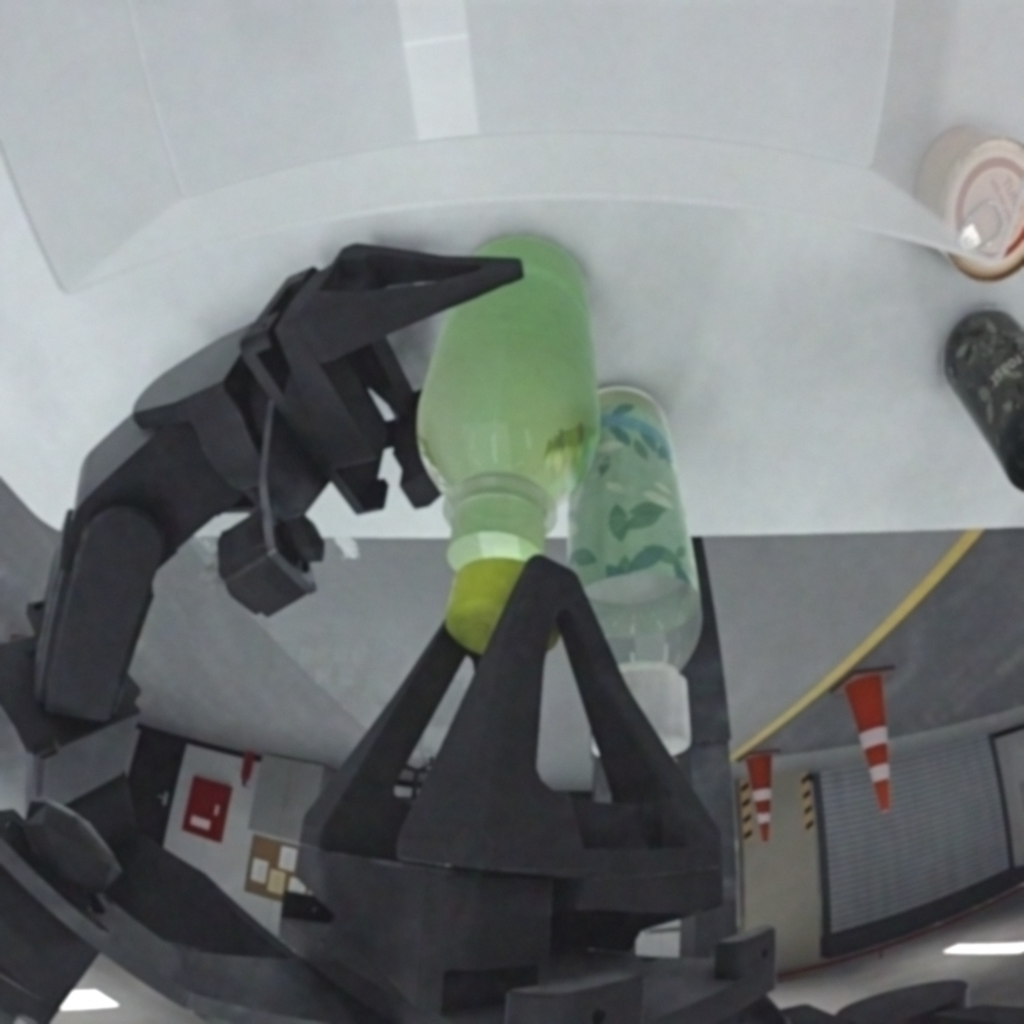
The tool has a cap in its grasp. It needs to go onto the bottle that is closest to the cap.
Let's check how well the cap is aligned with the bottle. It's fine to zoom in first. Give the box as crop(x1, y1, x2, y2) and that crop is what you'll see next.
crop(360, 440, 600, 680)
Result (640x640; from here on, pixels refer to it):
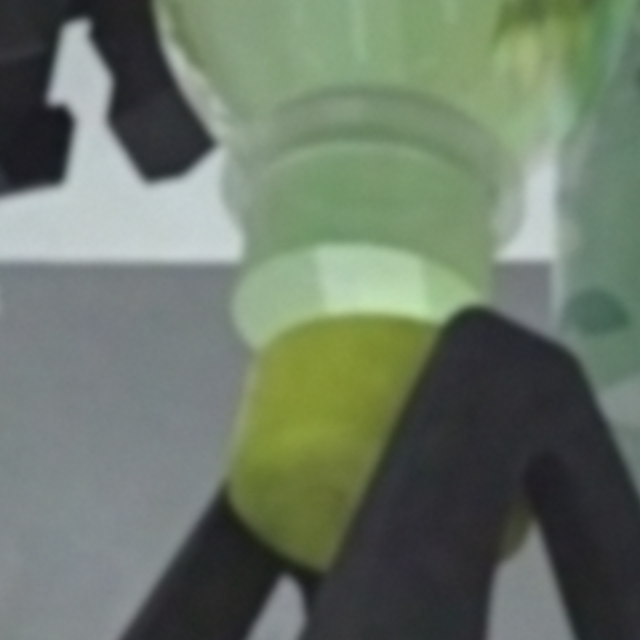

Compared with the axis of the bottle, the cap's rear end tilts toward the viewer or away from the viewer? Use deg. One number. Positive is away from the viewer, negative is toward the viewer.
-3

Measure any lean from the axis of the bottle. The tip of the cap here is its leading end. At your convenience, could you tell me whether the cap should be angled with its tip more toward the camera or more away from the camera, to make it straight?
Toward

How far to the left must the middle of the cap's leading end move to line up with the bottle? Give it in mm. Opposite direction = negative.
+4.4

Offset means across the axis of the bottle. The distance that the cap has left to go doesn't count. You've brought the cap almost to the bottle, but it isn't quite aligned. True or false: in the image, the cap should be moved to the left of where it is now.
True

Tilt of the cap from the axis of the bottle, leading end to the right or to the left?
right

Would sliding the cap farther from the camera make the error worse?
Yes

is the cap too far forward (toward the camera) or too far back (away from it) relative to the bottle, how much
too far back, 5.5 mm
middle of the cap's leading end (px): (397, 403)
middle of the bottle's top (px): (360, 322)
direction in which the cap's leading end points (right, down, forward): [0.14, -0.74, 0.66]
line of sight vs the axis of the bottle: 57 deg
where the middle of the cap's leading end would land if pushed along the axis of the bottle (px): (401, 354)
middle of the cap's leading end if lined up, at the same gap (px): (355, 371)
